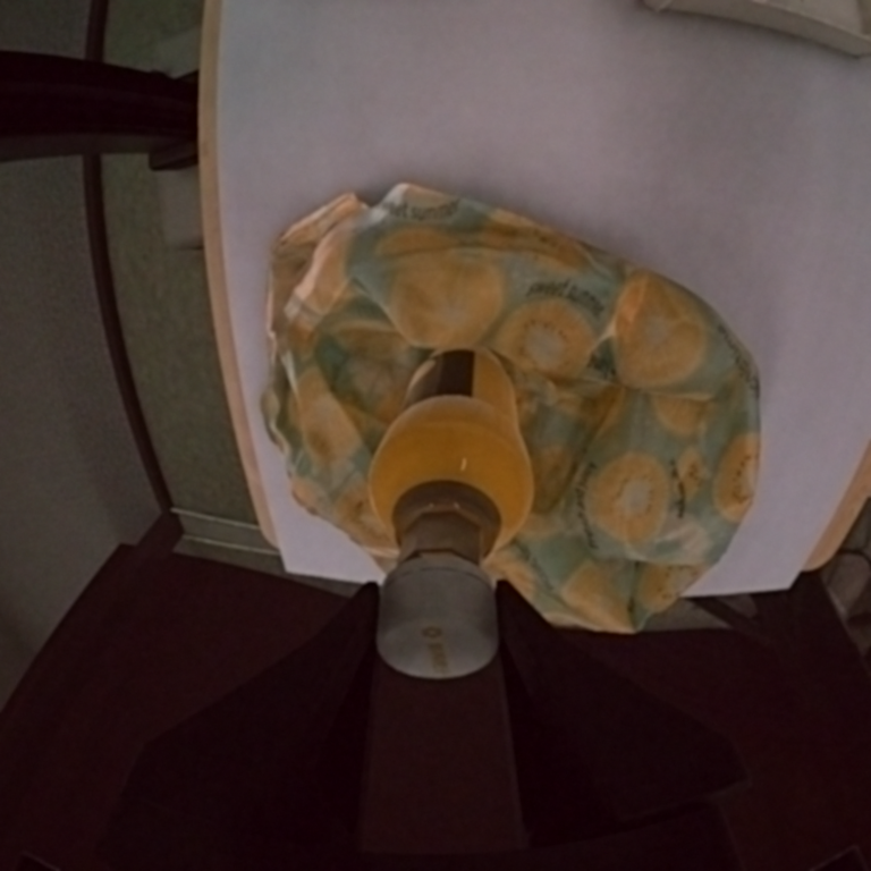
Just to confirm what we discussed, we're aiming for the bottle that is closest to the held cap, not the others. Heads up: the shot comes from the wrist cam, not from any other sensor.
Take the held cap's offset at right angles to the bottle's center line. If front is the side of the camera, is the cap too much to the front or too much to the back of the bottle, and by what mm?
Too much to the front, 1.7 mm.
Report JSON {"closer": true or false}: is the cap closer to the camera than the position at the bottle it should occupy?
{"closer": true}
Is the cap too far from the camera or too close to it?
Too close to the camera, by 1.7 mm.
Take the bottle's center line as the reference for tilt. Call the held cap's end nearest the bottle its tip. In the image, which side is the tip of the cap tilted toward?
Left
